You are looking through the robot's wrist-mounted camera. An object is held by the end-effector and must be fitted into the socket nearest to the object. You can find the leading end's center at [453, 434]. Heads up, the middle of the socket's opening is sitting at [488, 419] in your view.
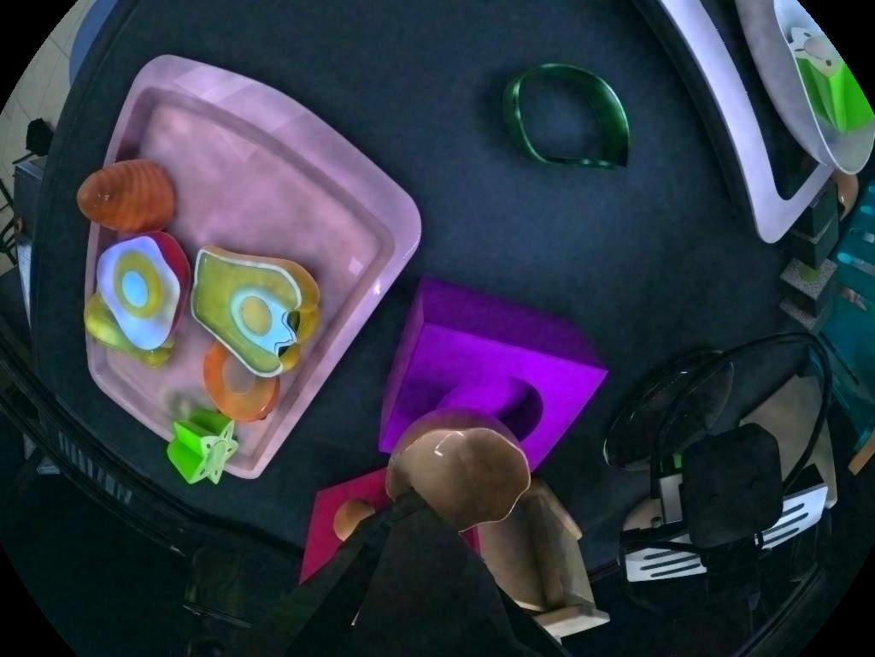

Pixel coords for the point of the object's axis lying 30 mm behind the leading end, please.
[458, 488]

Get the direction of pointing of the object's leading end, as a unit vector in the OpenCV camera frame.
[-0.01, -0.29, 0.96]

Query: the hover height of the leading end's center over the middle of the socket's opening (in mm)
5 mm

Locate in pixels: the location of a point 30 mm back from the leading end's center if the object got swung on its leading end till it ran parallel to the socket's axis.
[461, 502]

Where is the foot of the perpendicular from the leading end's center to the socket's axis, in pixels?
[491, 429]

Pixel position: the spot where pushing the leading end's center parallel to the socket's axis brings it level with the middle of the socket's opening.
[452, 424]

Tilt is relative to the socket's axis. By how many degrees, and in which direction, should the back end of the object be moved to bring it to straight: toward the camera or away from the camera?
14.4°, away from the camera

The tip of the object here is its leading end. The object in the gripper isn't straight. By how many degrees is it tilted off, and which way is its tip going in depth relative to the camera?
14.4°, tip away from the camera

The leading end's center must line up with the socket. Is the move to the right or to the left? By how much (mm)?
right, 14 mm

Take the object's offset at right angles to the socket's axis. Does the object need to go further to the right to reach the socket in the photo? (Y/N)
Y
